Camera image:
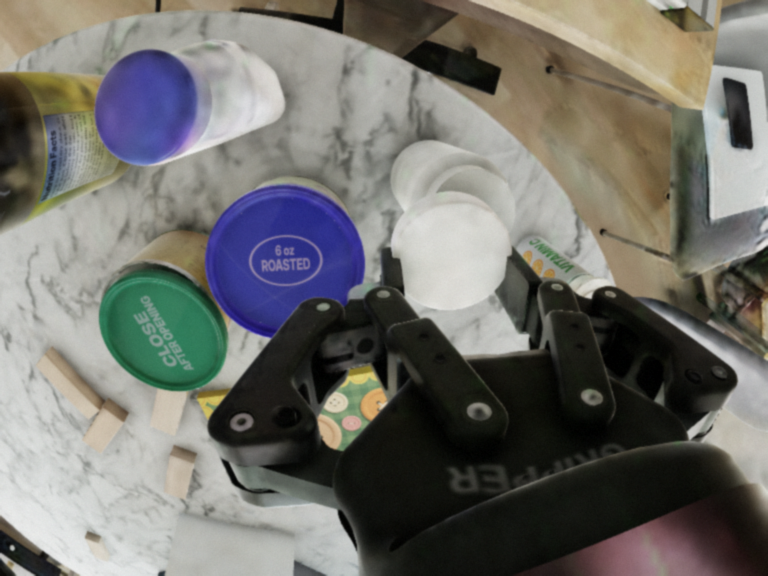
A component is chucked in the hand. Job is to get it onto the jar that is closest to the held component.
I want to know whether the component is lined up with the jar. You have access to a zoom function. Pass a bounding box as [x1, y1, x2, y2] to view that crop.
[310, 70, 600, 360]
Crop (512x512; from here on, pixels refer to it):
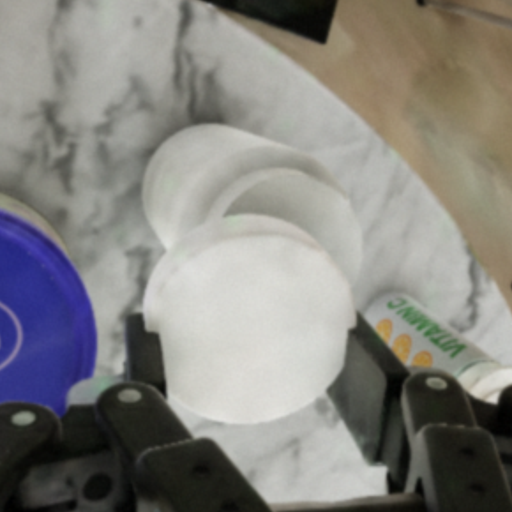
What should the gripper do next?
Swing the component's back end 4.2 degrees to the right and 3.6 degrees toward the top of the picture, pivoting on its leading end. Move the component 15 mm to the right and 10 mm toward the top of the picture. Then guide it straight on.
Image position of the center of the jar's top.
[289, 254]
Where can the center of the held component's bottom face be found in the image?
[243, 309]
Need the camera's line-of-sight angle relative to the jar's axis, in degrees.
24.0 degrees
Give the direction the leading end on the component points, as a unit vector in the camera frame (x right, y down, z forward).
[-0.04, -0.48, 0.87]
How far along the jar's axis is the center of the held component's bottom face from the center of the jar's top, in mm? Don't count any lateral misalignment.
13 mm
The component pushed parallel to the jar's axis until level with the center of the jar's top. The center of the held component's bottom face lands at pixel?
[230, 293]
